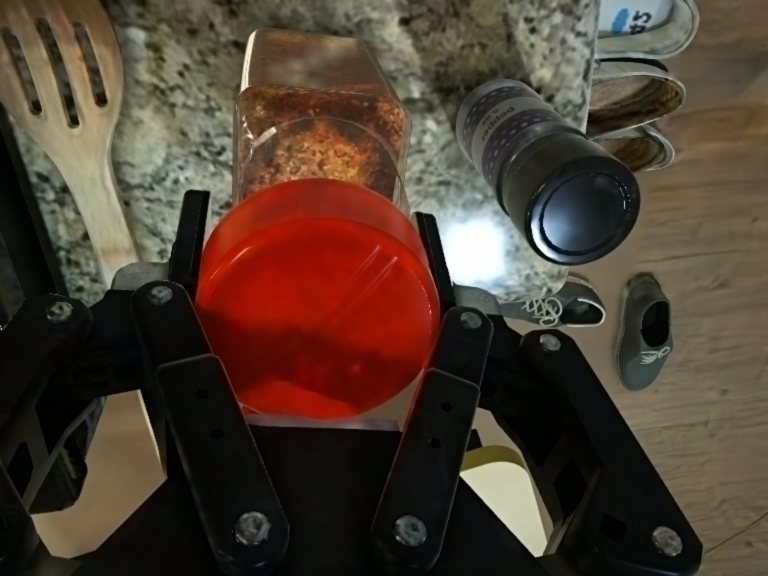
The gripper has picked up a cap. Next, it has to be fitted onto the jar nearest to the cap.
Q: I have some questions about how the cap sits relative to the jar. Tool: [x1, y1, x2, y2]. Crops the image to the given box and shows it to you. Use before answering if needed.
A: [110, 70, 550, 510]
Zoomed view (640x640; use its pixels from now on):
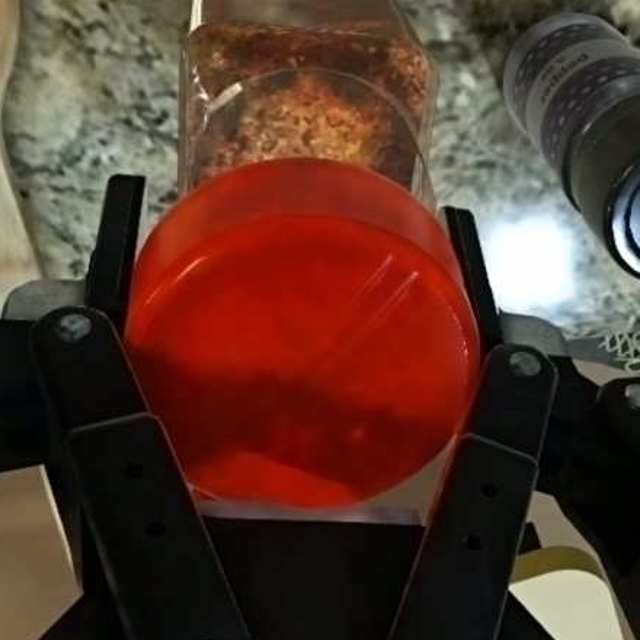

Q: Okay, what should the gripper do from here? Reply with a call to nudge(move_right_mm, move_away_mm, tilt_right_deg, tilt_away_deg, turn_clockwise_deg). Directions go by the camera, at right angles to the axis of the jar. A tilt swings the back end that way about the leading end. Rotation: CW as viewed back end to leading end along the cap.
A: nudge(4.1, -0.1, 0, -1, 0)

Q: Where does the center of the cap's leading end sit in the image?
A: (299, 309)

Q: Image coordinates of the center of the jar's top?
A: (313, 228)

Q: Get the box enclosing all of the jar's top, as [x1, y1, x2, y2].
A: [185, 105, 437, 334]

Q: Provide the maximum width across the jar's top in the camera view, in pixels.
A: 254 px

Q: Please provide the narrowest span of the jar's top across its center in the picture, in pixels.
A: 229 px

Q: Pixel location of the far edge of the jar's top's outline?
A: (323, 335)

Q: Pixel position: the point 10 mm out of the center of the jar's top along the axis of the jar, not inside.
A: (316, 250)

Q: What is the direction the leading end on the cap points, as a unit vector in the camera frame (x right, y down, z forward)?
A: [-0.13, -0.53, 0.84]

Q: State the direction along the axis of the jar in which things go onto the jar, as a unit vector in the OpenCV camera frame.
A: [-0.13, -0.51, 0.85]

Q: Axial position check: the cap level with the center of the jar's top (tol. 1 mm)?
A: No

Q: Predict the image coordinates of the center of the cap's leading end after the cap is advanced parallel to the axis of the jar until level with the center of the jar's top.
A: (293, 230)

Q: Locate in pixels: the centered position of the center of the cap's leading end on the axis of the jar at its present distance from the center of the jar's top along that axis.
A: (322, 306)

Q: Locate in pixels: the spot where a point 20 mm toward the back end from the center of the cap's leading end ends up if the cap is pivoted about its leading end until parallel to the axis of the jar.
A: (304, 374)
